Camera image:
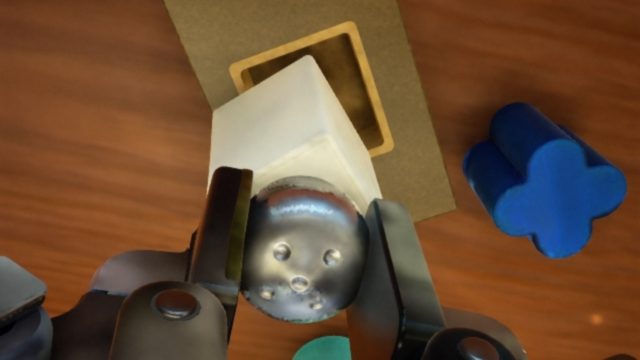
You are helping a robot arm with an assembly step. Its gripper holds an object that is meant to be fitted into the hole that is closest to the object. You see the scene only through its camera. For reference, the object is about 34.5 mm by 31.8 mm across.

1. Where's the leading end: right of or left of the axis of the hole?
Left
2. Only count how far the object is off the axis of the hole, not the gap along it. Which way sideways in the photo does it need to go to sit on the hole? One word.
right
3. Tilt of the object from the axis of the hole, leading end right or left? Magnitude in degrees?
Left, 1°
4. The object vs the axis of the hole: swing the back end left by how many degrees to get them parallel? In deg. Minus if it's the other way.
1
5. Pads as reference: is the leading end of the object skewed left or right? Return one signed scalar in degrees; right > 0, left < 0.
0
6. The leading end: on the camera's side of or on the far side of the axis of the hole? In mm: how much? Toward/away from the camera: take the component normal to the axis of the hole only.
Far side, 4 mm
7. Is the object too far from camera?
Yes
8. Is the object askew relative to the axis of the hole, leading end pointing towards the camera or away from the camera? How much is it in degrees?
Away, 2°
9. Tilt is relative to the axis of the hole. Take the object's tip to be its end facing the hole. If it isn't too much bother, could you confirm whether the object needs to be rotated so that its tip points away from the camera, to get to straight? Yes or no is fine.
No
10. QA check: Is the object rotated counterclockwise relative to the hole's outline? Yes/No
Yes
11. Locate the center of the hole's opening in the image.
[314, 108]
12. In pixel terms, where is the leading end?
[292, 133]
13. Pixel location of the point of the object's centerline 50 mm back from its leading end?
[297, 207]
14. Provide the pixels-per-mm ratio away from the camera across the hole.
3.3
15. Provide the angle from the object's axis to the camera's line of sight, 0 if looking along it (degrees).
18°
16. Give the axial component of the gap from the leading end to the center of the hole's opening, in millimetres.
10 mm
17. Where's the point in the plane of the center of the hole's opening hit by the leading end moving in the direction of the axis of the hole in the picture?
[292, 122]
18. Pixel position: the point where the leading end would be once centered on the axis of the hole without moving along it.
[315, 119]
